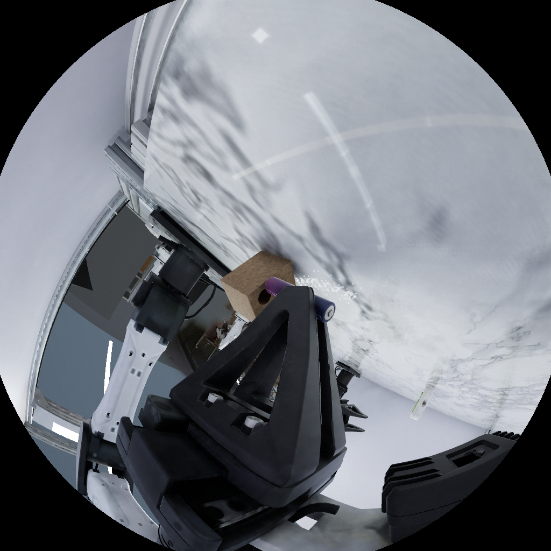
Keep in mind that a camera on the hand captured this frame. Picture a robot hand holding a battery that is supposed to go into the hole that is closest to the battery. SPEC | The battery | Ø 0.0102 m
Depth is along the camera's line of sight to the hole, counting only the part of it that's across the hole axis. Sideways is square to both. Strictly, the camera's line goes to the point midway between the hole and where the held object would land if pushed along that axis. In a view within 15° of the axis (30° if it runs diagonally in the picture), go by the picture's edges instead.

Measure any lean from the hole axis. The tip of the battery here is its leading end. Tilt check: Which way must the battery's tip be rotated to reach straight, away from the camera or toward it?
The tip must be rotated 7.0° toward the camera.
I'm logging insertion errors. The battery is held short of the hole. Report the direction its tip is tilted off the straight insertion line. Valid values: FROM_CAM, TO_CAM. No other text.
FROM_CAM
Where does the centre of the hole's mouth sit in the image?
(264, 296)
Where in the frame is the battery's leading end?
(271, 284)
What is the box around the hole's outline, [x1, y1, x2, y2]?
[258, 288, 271, 304]
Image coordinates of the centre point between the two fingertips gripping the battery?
(305, 295)
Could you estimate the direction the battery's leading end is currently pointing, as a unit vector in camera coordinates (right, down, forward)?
[-0.63, -0.27, 0.73]
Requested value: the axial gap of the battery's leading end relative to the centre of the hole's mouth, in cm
0.3
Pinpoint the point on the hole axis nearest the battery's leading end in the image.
(267, 298)
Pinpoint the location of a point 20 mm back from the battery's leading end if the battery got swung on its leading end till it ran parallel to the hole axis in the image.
(297, 296)
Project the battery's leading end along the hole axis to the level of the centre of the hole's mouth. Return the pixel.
(268, 283)
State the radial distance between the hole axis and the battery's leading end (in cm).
0.9
